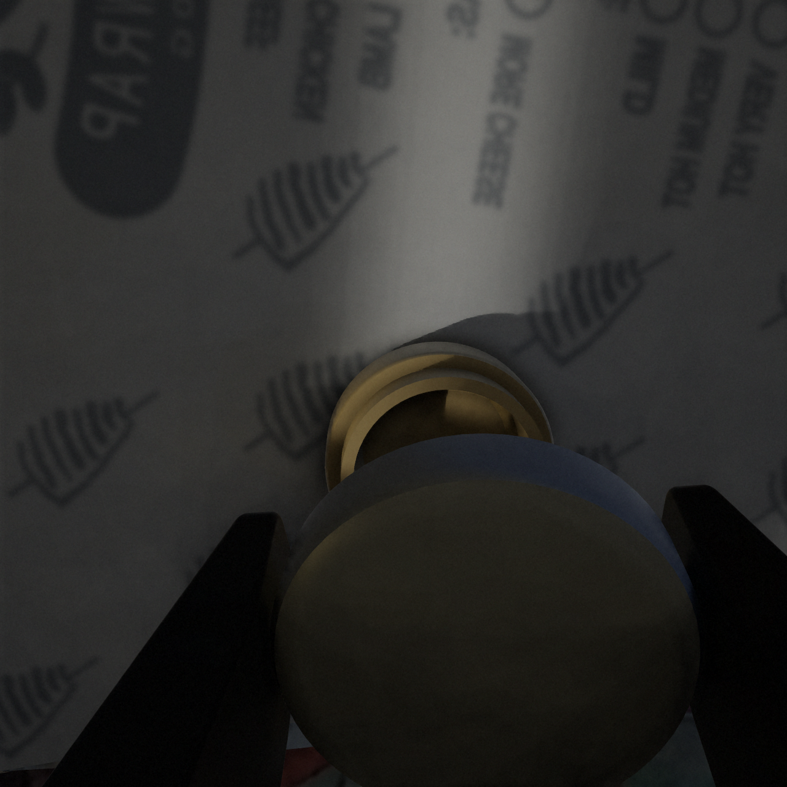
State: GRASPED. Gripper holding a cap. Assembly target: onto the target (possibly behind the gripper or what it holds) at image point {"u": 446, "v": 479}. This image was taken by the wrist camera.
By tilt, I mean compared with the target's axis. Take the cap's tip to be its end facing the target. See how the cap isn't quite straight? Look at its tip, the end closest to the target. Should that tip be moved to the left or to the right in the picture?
Left

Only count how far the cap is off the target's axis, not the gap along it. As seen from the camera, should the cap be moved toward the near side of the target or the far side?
far

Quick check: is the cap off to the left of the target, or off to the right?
It's off to the left.

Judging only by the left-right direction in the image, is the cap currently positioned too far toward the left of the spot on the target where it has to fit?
Yes

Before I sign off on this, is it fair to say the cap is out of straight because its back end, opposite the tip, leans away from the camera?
Yes

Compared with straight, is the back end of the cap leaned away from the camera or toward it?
Away from the camera
